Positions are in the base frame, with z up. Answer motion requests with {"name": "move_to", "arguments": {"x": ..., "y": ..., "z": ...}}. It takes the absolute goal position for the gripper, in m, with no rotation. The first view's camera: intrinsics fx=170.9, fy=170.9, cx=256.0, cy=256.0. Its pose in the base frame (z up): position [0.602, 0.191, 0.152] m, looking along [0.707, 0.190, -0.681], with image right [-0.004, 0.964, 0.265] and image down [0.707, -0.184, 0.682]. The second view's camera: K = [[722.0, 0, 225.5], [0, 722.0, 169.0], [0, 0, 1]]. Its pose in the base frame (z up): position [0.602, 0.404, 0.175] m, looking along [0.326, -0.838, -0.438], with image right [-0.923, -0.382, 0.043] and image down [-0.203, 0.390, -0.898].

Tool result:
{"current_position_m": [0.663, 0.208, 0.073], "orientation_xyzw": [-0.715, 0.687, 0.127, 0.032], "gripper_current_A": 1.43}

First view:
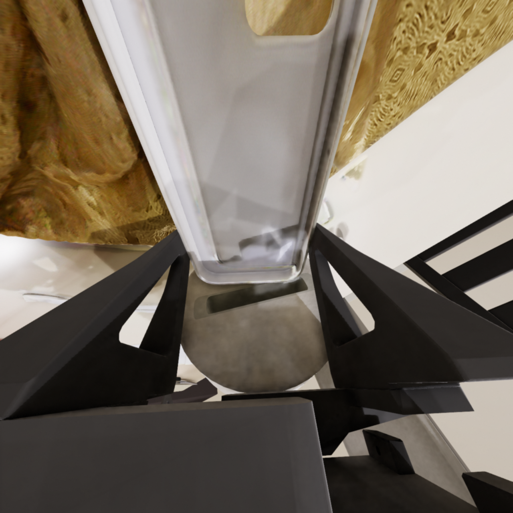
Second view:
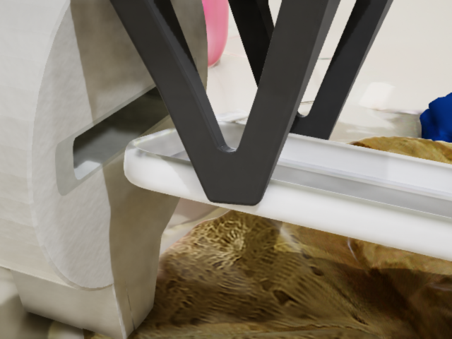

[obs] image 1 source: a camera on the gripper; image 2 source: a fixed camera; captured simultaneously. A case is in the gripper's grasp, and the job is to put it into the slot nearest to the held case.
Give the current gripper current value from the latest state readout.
1.43 A
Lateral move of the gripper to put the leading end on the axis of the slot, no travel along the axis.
{"name": "move_to", "arguments": {"x": 0.663, "y": 0.211, "z": 0.082}}
